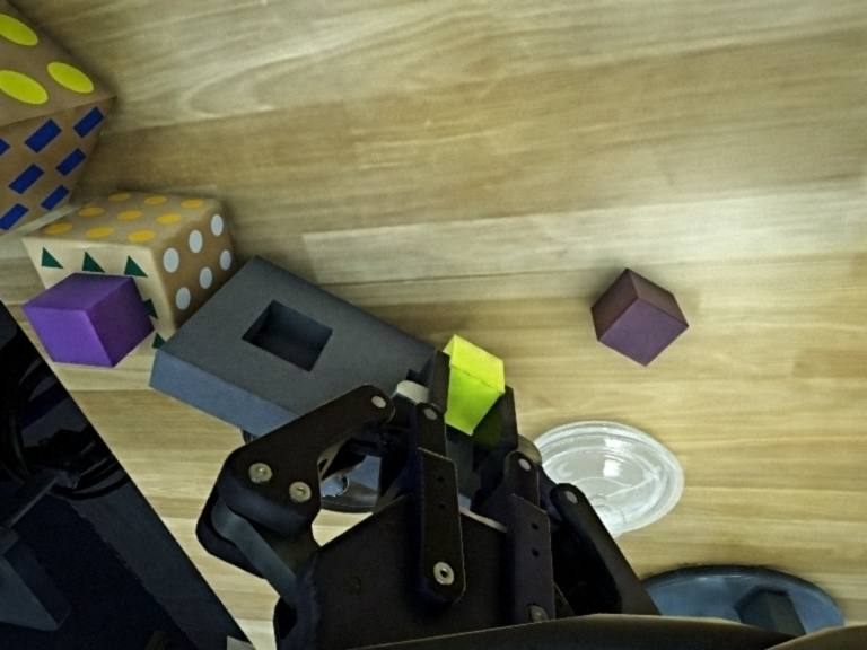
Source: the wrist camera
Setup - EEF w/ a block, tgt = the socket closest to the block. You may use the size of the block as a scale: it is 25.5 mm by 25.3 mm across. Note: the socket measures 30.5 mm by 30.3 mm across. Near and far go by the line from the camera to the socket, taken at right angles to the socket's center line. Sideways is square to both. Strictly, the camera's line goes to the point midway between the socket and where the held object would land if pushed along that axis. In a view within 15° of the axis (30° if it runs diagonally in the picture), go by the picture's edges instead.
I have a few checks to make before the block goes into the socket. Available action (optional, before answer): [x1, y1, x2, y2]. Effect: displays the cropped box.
[340, 350, 520, 530]
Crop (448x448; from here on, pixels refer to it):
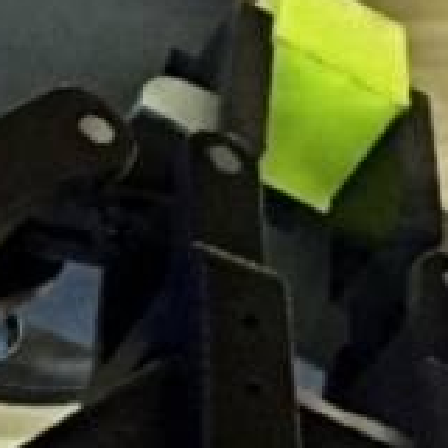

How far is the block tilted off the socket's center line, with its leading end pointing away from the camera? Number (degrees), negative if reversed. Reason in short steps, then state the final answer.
If it were straight, the block would be seen about 49° from end-on
It's seen about 58° from end-on
Its back end leans 58 - 49 = 9° farther from the camera, so its leading end points closer to the camera
Final answer: -9

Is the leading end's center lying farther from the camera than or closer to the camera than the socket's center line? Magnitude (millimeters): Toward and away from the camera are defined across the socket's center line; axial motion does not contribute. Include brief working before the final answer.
Leading end at (266, 137), socket at (228, 136)
Gap along the axis ≈ 5.3 mm
Pushed straight in, it lands at (252, 155)
Its miss has a component of 0.1 px closer to the camera
Scale that way ≈ 3.69 px/mm
Offset = 0.1 / 3.69 = 0.0 mm
Final answer: 0.0 mm

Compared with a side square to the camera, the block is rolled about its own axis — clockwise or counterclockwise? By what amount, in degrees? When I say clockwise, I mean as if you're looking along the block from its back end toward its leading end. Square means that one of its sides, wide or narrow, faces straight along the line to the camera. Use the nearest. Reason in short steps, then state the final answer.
Across its leading end, its midline runs from (204, 105) to (326, 169)
Square to the camera, that would run from (209, 95) to (323, 181)
So it's rolled about 17° counterclockwise
Final answer: 17 deg counterclockwise

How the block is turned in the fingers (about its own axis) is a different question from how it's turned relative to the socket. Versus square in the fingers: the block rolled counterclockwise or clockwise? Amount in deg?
2 deg clockwise

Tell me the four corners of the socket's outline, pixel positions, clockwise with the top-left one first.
(171, 46), (309, 115), (291, 234), (136, 159)

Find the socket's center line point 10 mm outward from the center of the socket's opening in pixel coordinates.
(254, 102)

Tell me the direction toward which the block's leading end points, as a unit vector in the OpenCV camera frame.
[-0.49, 0.76, 0.43]

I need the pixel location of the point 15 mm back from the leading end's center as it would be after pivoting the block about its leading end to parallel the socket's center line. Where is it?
(307, 85)

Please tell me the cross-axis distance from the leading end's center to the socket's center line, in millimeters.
5.5
